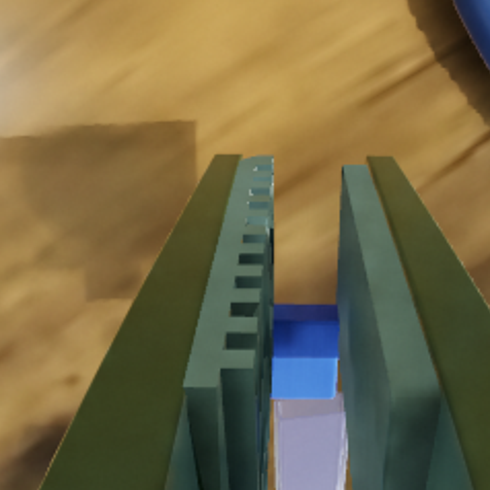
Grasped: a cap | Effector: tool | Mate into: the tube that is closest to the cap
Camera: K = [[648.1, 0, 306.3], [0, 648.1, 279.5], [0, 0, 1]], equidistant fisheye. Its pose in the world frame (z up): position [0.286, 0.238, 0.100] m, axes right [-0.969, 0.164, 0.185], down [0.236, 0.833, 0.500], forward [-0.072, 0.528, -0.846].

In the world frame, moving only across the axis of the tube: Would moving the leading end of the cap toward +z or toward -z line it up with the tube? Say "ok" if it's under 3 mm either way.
ok

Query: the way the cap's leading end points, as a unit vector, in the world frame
[0.19, 0.98, 0.05]

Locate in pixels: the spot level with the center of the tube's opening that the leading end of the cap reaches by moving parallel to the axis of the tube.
[301, 414]

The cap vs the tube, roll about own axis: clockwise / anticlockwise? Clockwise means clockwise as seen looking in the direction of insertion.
Clockwise

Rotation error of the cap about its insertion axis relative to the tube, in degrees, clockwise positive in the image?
+10

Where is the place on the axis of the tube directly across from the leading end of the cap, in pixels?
[312, 384]

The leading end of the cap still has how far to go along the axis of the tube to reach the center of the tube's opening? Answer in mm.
4.2 mm

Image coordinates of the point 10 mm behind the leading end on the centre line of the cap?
[302, 330]

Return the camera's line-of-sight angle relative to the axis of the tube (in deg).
47°

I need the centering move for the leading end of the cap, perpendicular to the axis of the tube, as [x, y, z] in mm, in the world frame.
[-1.8, 0.3, -1.4]

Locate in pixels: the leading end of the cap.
[301, 392]

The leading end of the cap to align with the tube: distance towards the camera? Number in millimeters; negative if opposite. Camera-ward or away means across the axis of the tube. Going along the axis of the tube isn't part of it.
-1.7

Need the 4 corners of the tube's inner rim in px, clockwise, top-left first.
[277, 401], [341, 393], [347, 410], [281, 418]

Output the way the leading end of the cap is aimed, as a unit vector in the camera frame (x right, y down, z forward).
[-0.02, 0.89, 0.46]

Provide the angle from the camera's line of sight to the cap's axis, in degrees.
53°

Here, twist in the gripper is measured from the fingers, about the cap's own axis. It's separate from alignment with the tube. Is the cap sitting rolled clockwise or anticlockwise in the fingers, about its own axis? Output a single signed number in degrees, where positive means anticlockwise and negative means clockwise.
0

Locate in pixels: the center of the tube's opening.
[312, 406]

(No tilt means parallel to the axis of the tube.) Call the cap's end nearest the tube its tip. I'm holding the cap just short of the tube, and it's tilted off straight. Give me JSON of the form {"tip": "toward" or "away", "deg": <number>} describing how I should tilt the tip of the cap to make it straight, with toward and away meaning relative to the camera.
{"tip": "away", "deg": 4}

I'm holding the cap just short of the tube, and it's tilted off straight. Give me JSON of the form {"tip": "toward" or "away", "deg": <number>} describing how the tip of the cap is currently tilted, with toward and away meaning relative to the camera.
{"tip": "toward", "deg": 4}

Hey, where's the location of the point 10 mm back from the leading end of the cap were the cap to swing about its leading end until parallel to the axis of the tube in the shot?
[301, 333]
